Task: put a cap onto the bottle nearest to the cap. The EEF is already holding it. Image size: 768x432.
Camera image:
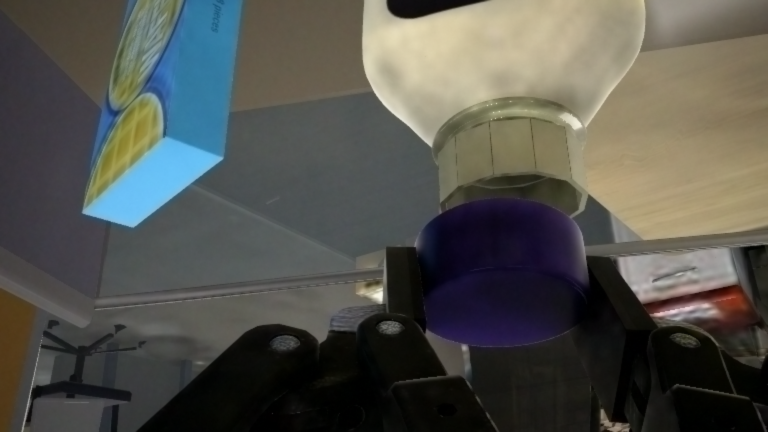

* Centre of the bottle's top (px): [513, 207]
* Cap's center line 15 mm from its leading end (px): [500, 302]
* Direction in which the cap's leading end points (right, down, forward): [0.02, -0.83, 0.56]
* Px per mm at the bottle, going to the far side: 1.8
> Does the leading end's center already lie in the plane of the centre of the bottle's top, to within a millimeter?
No
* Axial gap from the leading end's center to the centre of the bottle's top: 10.3 mm
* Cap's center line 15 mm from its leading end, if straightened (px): [500, 305]
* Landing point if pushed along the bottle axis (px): [492, 208]
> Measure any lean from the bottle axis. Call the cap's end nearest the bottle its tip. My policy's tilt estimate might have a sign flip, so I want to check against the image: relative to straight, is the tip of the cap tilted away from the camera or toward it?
The tip is tilted away from the camera.
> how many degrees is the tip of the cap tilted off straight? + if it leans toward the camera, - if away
-8°
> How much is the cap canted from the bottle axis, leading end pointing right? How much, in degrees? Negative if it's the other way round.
0
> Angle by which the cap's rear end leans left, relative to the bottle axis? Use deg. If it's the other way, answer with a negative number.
0
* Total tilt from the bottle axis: 8°
